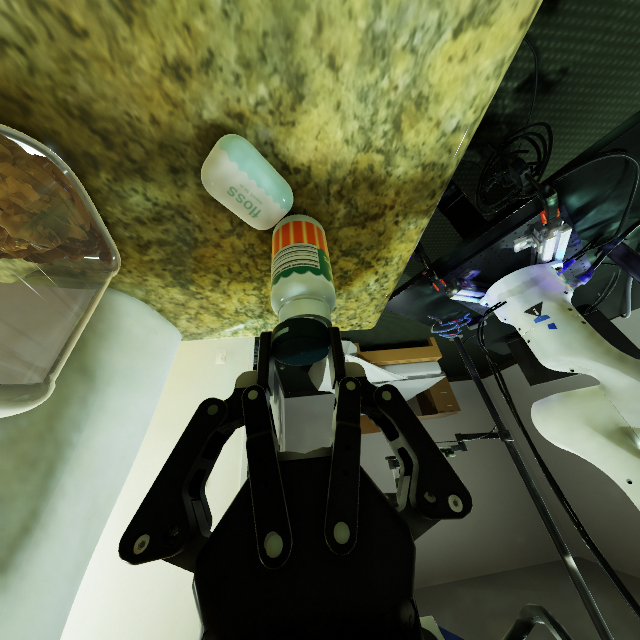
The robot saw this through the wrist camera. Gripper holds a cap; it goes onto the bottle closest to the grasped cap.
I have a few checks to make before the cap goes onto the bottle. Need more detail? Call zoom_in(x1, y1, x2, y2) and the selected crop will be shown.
zoom_in(240, 260, 370, 390)
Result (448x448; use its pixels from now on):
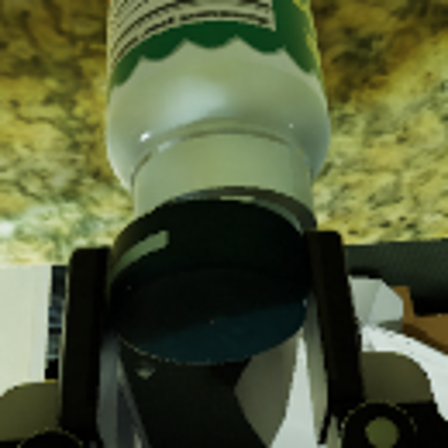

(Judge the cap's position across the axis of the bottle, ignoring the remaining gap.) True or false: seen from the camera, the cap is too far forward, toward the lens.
False
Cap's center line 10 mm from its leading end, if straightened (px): (211, 302)
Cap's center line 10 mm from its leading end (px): (210, 299)
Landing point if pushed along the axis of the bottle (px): (207, 245)
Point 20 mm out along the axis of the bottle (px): (234, 327)
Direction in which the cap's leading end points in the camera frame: [-0.09, -0.78, 0.62]

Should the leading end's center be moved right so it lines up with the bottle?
Yes

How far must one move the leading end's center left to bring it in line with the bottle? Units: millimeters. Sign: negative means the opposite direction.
-4.1
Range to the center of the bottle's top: 15.6 cm
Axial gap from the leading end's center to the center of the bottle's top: 3.2 mm

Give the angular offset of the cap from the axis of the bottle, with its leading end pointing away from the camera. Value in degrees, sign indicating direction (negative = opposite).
+6

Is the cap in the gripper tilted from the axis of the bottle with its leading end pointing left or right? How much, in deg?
1° right
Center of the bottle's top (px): (226, 238)
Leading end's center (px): (208, 258)
